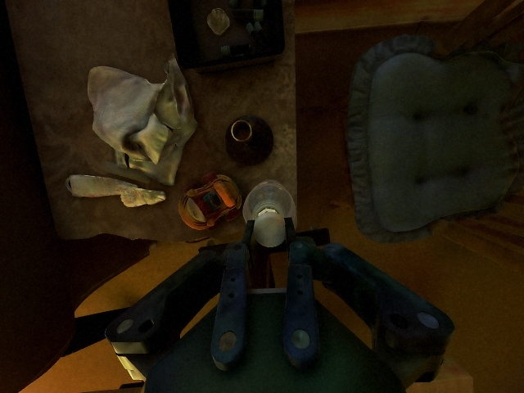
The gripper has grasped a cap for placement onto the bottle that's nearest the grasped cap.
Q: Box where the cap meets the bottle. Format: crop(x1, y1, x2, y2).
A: crop(220, 180, 320, 280)
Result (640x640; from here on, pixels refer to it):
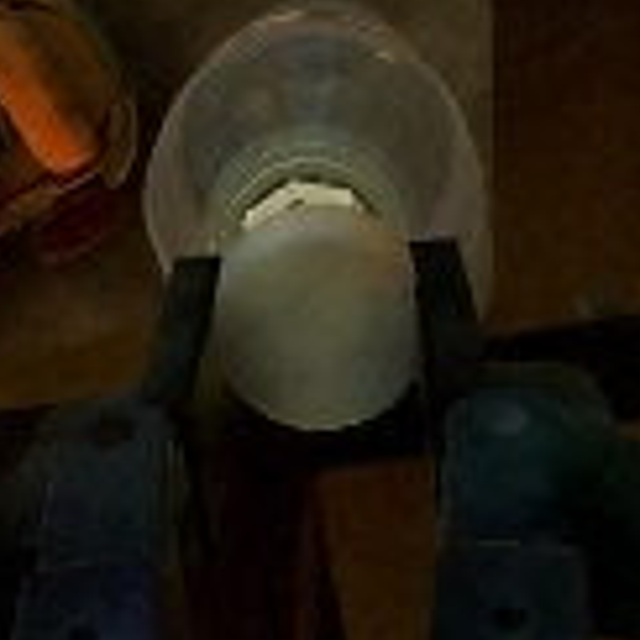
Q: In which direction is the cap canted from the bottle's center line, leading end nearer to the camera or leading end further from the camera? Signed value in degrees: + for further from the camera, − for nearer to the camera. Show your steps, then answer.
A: Leading end at (320, 301)
10 mm back along its center line: (319, 332)
If it were straight, that would be at (319, 325)
The difference has a component of 7.1 px further from the camera
At about 7.63 px/mm, that's 7.1 / 7.63 = 0.9 mm
Its tail end leans asin(0.9 / 10) = 5° that way, so its leading end points nearer to the camera
Final answer: -5
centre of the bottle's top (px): (309, 265)
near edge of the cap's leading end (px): (324, 201)
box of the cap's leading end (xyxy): [215, 201, 425, 396]
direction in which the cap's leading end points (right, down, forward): [0.05, -0.23, 0.97]
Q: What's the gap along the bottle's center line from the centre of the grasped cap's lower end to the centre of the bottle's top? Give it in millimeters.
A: Can't tell exactly at this size: probably 12 to 30 mm. A closer look would settle it.
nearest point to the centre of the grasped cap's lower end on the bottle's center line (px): (307, 298)
